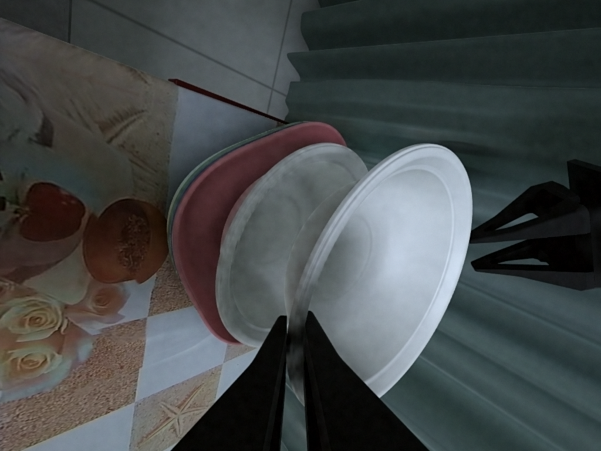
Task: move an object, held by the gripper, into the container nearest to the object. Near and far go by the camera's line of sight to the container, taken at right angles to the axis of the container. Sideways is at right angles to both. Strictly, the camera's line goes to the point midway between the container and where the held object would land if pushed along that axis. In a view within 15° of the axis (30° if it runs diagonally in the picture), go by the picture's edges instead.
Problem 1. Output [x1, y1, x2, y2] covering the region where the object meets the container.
[80, 20, 420, 360]
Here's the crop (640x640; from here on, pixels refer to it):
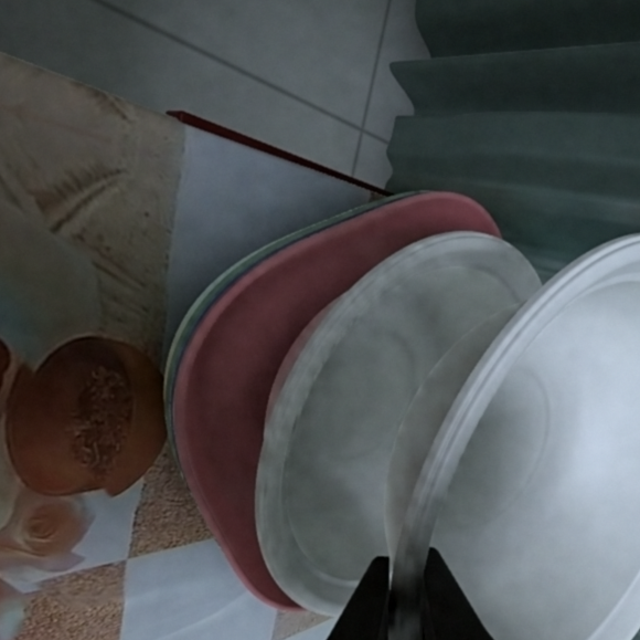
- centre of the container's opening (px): (443, 439)
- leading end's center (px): (490, 445)
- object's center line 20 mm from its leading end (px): (539, 471)
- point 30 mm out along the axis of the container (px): (515, 479)
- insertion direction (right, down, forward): [-0.70, -0.34, 0.62]
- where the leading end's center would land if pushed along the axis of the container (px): (449, 424)
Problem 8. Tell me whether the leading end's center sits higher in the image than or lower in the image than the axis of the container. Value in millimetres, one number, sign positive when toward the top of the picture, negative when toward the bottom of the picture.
5.6
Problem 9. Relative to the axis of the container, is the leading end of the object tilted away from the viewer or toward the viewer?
away
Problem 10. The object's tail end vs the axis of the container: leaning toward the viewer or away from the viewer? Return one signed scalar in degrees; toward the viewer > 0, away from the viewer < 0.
8.5
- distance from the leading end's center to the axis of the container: 5.7 mm
